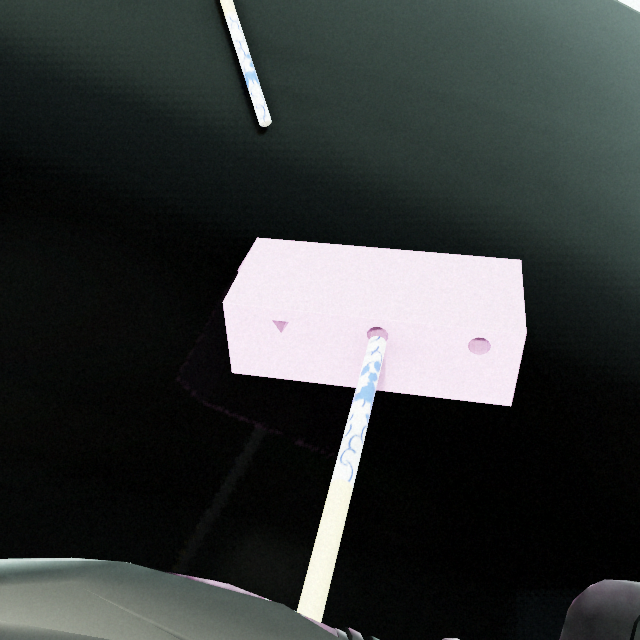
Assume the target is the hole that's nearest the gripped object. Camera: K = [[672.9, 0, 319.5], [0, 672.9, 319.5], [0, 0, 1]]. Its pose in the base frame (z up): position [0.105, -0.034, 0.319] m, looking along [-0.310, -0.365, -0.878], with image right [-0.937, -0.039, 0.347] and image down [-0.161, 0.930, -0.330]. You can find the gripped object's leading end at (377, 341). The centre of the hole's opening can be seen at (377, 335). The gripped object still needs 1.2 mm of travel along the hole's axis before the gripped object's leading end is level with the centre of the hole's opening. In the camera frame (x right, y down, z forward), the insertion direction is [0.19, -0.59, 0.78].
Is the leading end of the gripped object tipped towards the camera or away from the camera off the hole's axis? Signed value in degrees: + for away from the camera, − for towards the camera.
0

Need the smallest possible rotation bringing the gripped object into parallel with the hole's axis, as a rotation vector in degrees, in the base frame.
[0, -1, 1]

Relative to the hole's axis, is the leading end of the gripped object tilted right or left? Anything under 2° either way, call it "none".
none

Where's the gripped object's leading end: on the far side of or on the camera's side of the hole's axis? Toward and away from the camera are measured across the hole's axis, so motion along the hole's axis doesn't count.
Far side

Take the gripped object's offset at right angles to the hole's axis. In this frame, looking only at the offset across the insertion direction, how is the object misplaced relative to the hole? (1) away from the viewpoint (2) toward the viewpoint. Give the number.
1

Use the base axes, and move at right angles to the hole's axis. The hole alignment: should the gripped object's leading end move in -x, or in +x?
+x

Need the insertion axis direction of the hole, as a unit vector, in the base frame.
[-0.33, -0.85, -0.42]

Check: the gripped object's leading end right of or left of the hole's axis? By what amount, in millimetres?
Right, 0.6 mm

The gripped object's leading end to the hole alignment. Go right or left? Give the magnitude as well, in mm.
Left, 0.6 mm

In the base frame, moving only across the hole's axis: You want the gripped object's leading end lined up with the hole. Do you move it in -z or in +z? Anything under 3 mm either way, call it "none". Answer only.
none

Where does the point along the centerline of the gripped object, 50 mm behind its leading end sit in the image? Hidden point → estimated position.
(355, 430)

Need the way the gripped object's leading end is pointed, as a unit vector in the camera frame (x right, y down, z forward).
[0.22, -0.59, 0.78]

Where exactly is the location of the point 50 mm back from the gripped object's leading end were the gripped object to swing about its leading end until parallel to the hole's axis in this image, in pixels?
(359, 431)

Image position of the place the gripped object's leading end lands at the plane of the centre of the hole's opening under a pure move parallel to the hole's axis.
(378, 339)

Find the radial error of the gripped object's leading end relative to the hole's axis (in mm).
2.3 mm
